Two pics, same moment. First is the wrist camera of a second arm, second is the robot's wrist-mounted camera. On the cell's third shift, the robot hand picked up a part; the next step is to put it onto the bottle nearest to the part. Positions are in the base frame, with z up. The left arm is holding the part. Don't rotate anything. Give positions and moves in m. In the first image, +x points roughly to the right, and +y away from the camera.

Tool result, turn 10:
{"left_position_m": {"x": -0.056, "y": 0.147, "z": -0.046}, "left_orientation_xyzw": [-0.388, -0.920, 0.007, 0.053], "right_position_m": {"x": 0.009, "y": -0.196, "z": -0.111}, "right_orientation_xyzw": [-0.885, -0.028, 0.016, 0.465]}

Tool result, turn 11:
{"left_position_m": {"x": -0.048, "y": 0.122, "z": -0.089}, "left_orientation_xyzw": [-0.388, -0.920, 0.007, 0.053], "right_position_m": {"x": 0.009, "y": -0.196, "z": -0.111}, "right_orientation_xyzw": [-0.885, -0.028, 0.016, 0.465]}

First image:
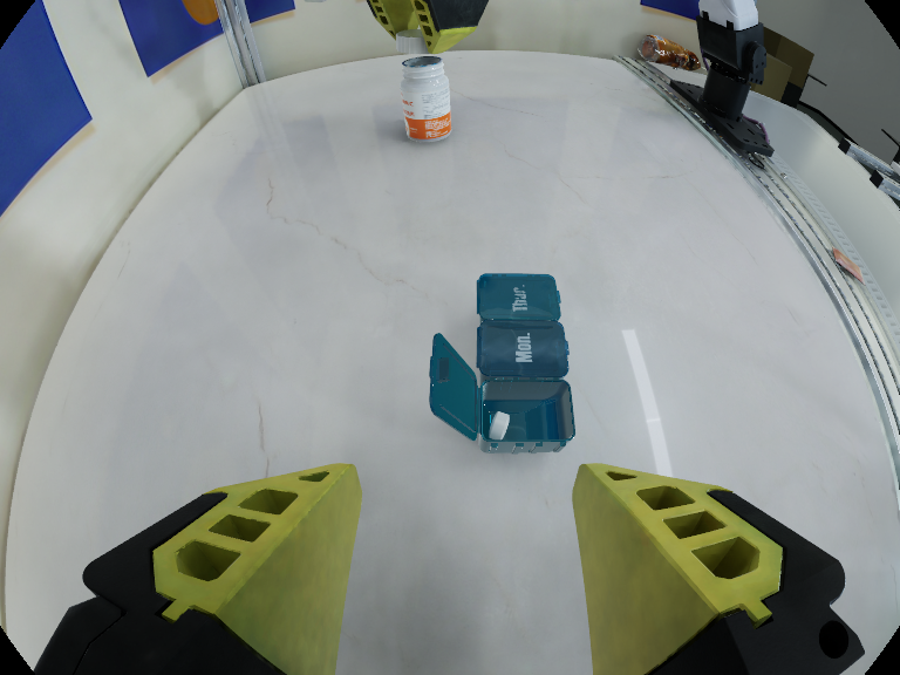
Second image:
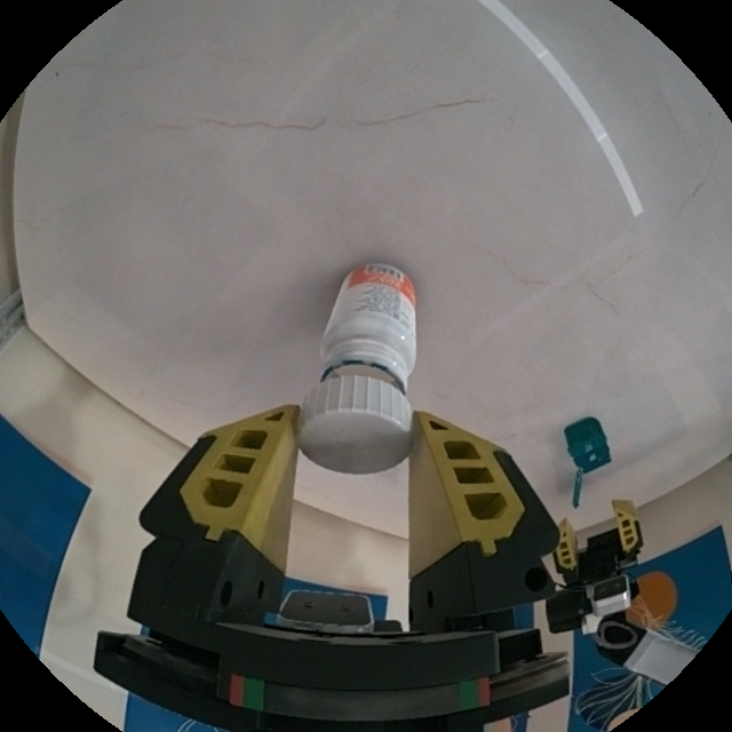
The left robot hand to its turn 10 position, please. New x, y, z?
{"x": -0.056, "y": 0.147, "z": -0.046}
